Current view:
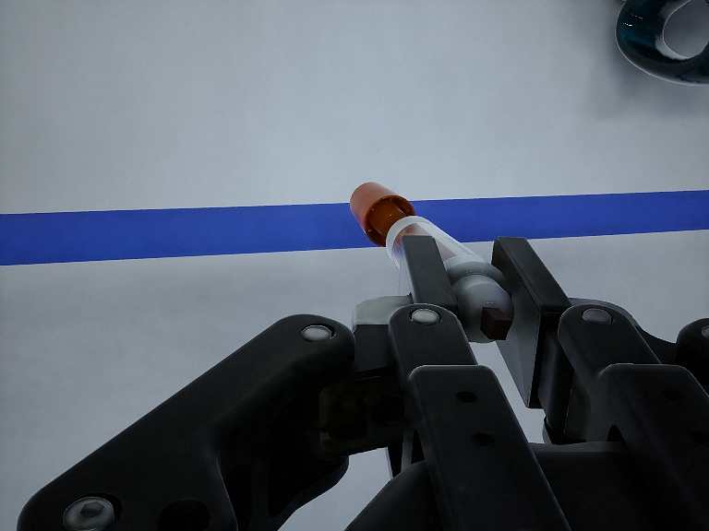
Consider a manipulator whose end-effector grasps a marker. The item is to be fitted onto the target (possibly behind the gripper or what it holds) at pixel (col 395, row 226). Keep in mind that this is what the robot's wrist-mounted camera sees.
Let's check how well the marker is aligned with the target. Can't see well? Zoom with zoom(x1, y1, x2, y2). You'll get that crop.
zoom(350, 170, 460, 280)
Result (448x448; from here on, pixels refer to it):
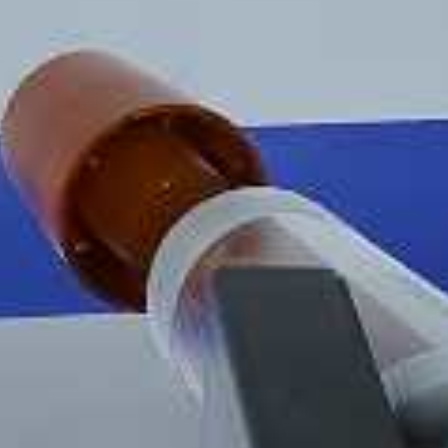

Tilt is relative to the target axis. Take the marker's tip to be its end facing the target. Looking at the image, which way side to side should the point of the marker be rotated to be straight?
Left

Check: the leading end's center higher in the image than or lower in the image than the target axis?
lower

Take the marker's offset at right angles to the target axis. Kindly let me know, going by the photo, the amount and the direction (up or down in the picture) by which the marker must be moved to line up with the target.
Up, 4.4 mm

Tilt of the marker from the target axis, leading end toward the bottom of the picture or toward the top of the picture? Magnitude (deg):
down, 12°

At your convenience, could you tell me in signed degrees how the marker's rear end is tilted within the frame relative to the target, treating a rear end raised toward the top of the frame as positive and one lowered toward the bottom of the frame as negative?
+12°

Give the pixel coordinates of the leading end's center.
[256, 295]

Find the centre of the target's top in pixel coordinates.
[186, 231]

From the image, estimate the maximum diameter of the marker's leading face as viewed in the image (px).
221 px

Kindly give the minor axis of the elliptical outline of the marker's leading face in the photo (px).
214 px

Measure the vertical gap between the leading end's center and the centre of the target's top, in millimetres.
4.3 mm

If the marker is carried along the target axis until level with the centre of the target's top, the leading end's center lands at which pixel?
[237, 277]
